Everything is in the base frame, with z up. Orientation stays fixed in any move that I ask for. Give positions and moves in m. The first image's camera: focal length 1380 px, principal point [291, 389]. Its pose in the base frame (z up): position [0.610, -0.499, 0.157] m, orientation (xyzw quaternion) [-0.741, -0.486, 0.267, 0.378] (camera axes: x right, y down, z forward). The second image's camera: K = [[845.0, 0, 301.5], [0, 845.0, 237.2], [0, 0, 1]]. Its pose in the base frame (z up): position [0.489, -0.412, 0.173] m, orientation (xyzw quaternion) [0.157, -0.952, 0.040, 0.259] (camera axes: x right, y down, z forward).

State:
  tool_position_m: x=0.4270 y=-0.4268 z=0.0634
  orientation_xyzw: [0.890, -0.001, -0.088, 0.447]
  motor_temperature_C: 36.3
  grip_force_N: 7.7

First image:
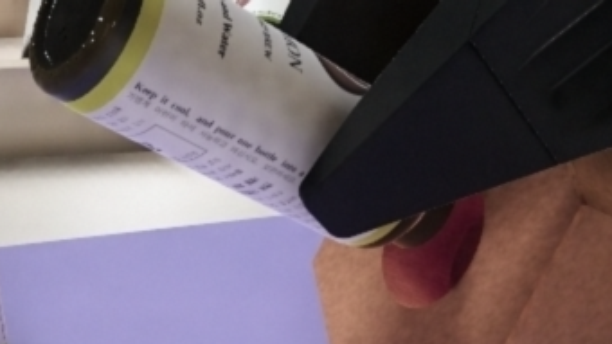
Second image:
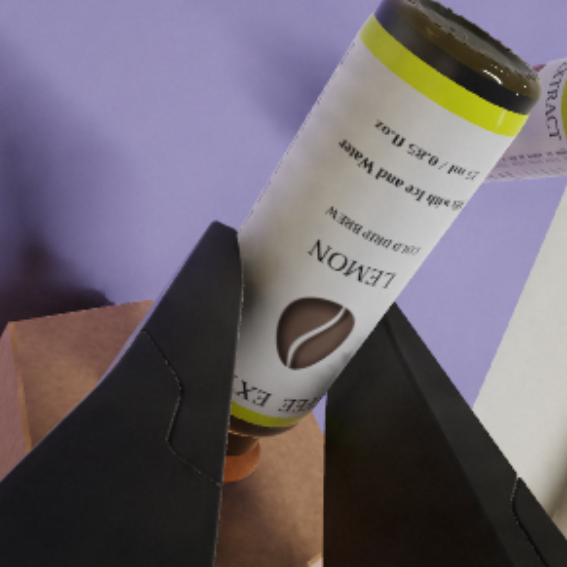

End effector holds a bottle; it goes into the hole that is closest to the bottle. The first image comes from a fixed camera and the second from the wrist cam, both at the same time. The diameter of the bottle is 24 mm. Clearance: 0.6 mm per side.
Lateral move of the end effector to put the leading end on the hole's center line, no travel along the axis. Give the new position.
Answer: x=0.4266 y=-0.4294 z=0.0595
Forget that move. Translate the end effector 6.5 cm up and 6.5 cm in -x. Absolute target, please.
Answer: x=0.3620 y=-0.4268 z=0.1284
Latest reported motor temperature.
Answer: 36.3 C
